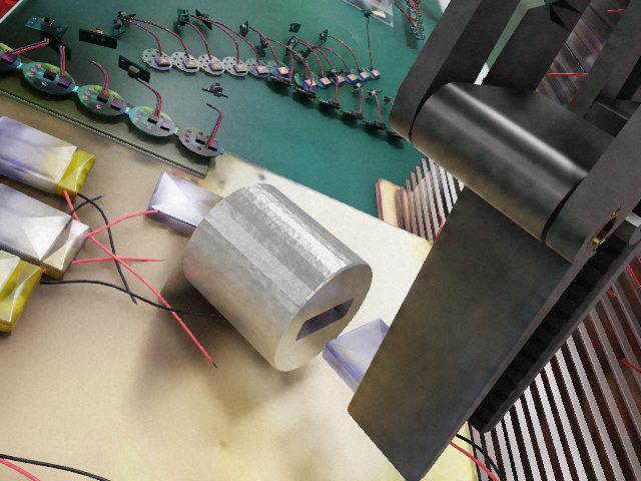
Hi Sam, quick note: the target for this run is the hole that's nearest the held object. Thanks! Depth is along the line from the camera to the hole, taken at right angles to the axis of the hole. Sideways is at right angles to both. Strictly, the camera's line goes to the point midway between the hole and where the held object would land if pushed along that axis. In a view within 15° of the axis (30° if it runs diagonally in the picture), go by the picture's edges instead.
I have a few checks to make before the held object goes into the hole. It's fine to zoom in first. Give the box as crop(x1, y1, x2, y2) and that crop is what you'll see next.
crop(261, 101, 641, 481)
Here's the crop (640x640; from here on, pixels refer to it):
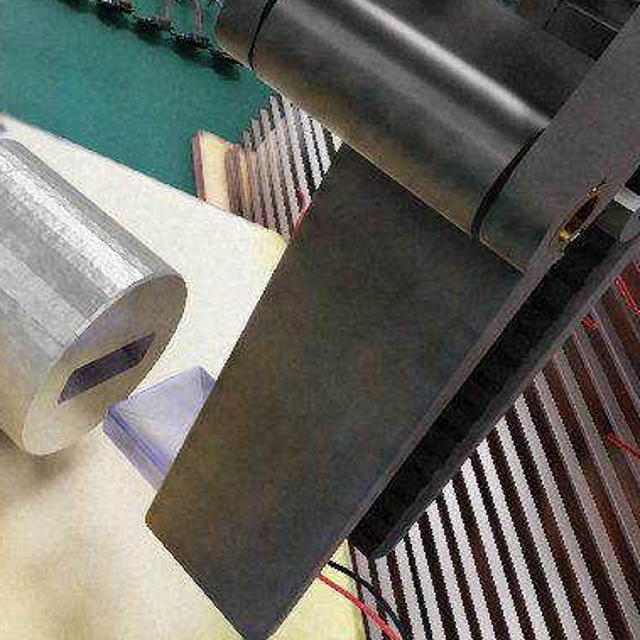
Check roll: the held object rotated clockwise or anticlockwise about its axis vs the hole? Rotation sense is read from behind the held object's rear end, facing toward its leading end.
Anticlockwise
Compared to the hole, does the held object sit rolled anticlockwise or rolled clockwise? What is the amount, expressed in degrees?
9° anticlockwise
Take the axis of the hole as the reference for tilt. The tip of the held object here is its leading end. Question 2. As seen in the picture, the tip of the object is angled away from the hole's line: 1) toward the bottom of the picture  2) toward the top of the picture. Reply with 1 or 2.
2
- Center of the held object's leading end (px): (150, 393)
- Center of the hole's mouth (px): (108, 366)
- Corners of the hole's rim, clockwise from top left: (71, 371), (158, 329), (141, 362), (54, 406)
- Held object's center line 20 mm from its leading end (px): (240, 489)
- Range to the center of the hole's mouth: 15.8 cm
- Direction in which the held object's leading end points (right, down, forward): [-0.61, -0.60, 0.51]
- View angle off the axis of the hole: 70°
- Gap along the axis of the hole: 0.82 cm
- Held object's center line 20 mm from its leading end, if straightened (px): (249, 483)
